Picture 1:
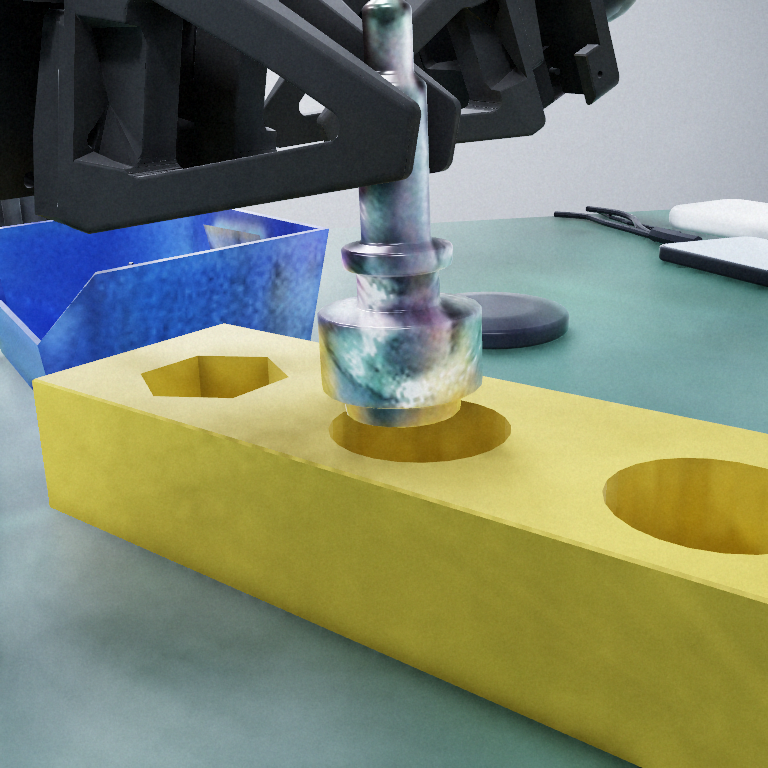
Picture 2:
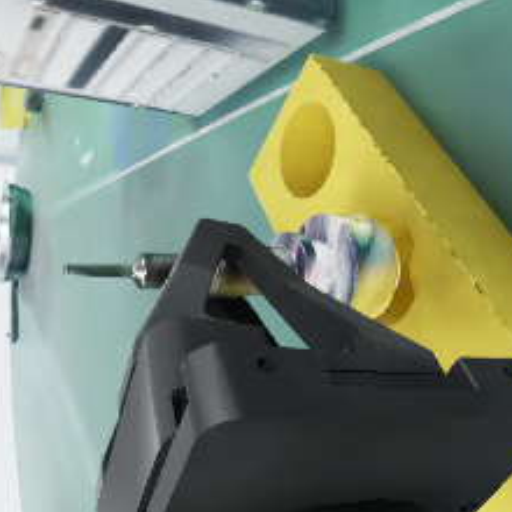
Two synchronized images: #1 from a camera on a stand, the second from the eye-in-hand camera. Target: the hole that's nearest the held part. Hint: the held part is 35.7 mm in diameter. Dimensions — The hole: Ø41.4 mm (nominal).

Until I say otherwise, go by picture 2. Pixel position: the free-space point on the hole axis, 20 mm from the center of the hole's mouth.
[333, 270]

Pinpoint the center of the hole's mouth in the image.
[378, 270]

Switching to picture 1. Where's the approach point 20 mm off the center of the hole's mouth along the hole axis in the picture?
[419, 342]

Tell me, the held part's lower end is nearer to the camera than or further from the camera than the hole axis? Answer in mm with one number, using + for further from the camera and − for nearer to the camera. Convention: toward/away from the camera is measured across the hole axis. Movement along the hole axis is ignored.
-1.7

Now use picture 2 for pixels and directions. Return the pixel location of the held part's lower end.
[374, 267]

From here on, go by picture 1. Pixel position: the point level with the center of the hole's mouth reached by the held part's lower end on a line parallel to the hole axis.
[403, 429]

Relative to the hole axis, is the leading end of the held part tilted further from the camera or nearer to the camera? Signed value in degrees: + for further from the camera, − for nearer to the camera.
-1.2

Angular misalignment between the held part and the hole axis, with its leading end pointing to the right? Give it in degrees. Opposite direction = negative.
1.6

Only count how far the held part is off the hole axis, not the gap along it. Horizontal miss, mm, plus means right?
-3.7 mm

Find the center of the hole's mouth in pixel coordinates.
[419, 426]

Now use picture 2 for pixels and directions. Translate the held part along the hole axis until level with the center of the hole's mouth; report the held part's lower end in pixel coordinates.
[385, 267]

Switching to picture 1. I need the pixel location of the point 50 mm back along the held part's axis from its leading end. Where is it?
[393, 183]

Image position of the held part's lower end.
[403, 408]

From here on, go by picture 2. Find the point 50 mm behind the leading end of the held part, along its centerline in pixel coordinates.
[249, 270]
